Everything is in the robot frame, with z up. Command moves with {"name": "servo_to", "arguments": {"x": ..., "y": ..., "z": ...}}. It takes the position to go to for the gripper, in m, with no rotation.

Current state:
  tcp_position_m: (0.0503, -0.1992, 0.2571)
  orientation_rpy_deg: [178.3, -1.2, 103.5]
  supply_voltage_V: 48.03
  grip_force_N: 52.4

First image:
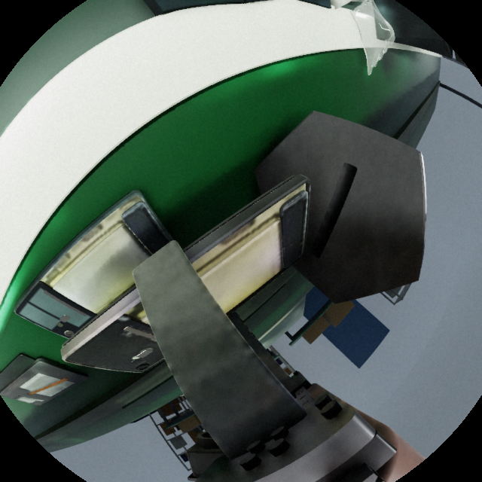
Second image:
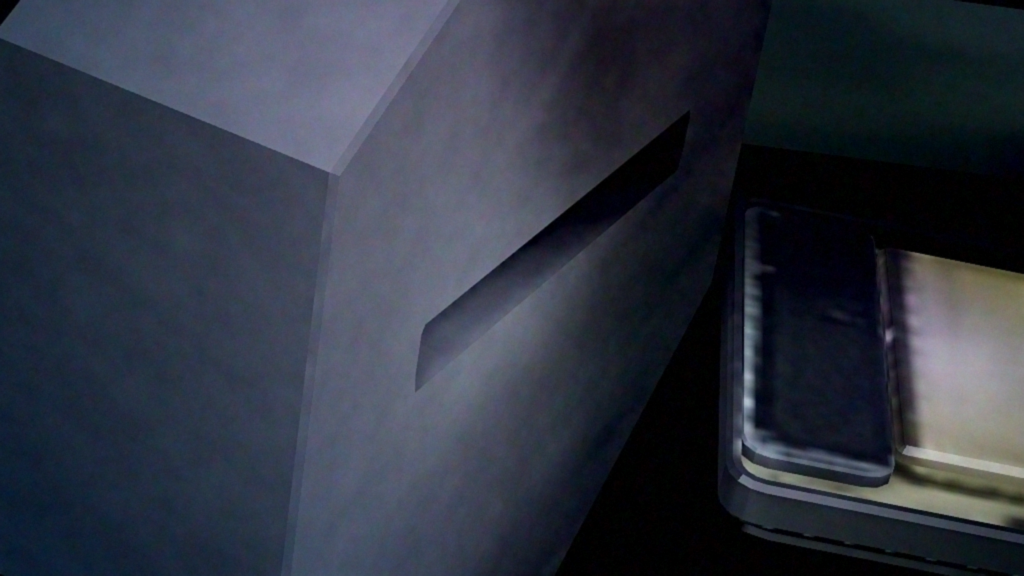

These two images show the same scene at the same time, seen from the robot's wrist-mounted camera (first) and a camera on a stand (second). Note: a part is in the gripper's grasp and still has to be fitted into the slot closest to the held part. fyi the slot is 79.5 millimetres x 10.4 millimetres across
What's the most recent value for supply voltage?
48.03 V
